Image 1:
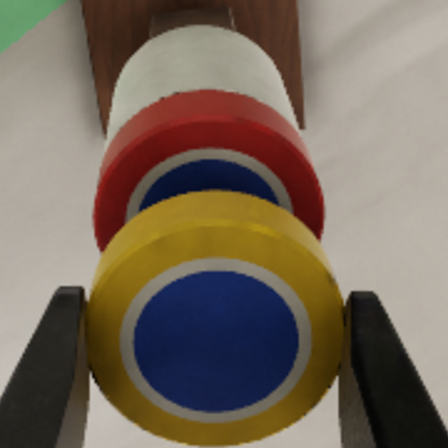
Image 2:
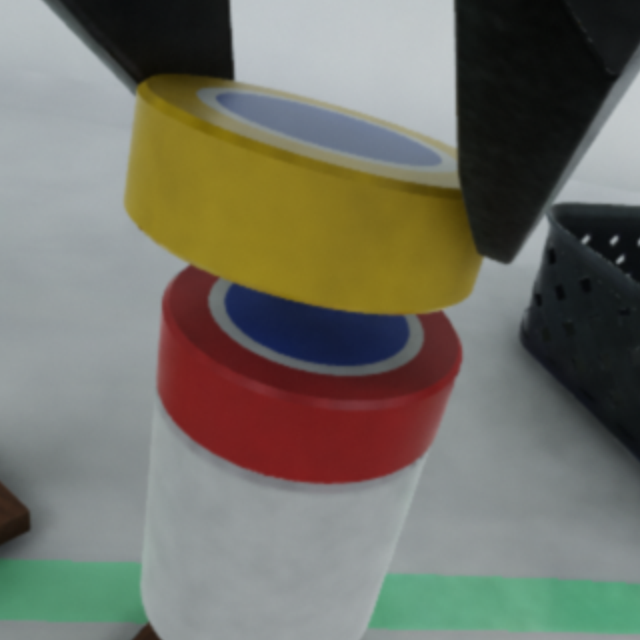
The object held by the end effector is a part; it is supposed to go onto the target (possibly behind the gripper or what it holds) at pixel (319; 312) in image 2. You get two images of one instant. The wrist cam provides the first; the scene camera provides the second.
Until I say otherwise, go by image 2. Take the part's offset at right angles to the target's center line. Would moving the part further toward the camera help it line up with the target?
No
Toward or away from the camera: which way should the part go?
Away from the camera
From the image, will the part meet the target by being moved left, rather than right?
No
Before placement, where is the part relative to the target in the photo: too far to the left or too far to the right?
It's too far to the left.
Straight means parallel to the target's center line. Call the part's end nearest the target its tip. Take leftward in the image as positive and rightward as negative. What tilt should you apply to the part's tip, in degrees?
-2°
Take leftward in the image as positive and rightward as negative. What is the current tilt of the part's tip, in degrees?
2°
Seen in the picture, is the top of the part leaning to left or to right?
right
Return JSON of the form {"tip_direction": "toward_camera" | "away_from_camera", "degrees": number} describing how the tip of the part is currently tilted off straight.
{"tip_direction": "toward_camera", "degrees": 7}
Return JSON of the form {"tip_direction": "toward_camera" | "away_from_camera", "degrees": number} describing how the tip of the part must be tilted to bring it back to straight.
{"tip_direction": "away_from_camera", "degrees": 7}
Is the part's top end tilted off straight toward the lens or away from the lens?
Away from the lens, 7 degrees.
